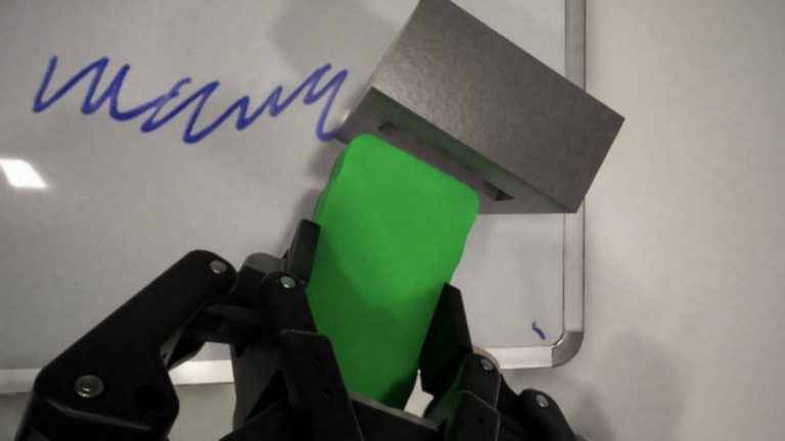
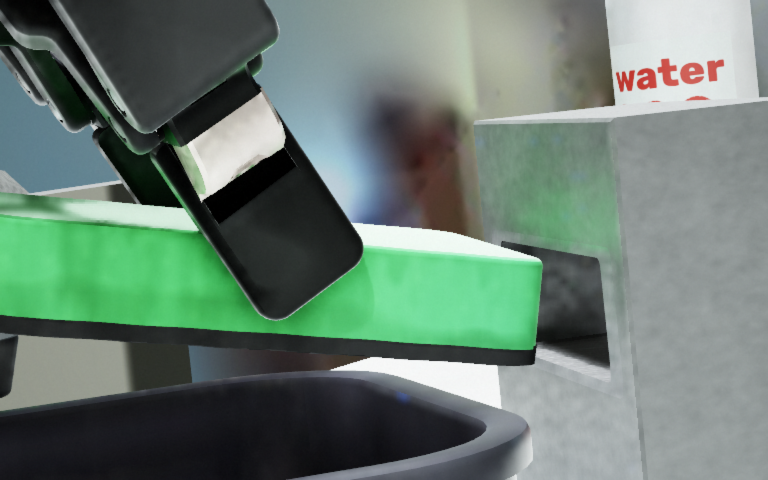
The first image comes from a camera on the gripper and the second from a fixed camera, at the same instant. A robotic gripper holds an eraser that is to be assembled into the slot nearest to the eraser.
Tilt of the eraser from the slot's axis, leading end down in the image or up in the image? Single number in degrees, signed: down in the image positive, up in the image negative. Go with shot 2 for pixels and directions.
11
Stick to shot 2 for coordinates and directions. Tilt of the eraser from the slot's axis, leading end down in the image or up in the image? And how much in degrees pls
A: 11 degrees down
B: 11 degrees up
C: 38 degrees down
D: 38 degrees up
A
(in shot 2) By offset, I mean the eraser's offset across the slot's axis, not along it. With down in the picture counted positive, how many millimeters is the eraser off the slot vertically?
-3.6 mm
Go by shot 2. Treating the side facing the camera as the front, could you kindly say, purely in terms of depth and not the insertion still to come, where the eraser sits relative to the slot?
Behind it
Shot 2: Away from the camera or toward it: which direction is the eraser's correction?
Toward the camera.
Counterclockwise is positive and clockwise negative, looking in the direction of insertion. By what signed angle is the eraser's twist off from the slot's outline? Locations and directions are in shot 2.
-3°
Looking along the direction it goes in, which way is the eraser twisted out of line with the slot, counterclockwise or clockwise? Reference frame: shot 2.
It's twisted 3° clockwise out of line.
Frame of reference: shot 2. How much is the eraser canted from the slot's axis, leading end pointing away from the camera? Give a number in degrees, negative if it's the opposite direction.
6
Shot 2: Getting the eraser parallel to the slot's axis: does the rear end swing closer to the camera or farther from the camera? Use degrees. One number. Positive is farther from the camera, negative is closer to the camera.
6
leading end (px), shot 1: [414, 166]
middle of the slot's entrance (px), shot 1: [444, 163]
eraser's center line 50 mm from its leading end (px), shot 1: [367, 284]
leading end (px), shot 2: [497, 295]
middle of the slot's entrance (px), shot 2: [551, 306]
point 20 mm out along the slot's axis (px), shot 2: [453, 320]
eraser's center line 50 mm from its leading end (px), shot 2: [255, 277]
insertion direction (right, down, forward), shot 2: [0.96, -0.12, 0.24]
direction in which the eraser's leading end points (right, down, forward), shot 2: [0.94, 0.08, 0.33]
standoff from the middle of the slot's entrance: 7.6 mm
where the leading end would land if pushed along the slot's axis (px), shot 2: [533, 290]
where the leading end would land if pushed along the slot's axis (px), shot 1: [424, 149]
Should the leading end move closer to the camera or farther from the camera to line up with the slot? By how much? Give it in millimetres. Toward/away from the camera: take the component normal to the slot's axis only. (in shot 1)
farther, 4.2 mm
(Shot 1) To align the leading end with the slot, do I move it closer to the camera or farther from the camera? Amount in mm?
farther, 4.2 mm
